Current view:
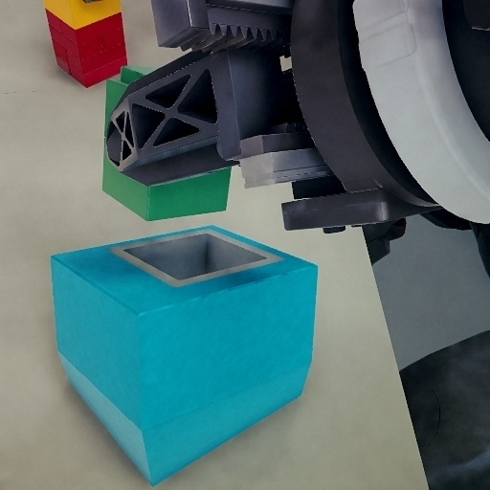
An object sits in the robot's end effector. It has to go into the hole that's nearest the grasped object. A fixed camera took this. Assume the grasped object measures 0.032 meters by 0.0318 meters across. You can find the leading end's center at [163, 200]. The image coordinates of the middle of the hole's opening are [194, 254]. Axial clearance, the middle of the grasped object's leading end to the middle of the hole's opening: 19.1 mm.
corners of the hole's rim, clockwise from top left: [121, 249], [206, 233], [268, 258], [179, 280]
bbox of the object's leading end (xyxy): [101, 183, 227, 222]
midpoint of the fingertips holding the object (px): [164, 142]
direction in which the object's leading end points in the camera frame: [-0.13, 0.91, 0.38]
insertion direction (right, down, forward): [-0.03, 0.95, 0.30]
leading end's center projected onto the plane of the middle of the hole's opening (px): [164, 252]
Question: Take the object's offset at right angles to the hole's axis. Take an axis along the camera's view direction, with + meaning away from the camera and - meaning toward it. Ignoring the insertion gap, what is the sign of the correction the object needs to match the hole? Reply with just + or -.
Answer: -
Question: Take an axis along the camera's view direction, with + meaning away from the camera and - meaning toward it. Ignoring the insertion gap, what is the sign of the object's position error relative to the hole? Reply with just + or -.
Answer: +
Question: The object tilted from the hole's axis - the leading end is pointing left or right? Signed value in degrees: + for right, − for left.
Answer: -6
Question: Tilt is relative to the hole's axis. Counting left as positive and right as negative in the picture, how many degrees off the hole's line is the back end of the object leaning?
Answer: -6°
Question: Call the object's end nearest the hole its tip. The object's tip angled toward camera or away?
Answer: away
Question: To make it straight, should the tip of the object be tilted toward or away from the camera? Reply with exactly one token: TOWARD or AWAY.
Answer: TOWARD
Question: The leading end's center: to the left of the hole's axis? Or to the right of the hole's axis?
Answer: left
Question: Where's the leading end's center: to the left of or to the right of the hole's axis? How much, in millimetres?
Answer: left, 11 mm
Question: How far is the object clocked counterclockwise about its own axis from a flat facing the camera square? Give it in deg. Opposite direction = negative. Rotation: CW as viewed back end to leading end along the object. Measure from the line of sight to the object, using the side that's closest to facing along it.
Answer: 33
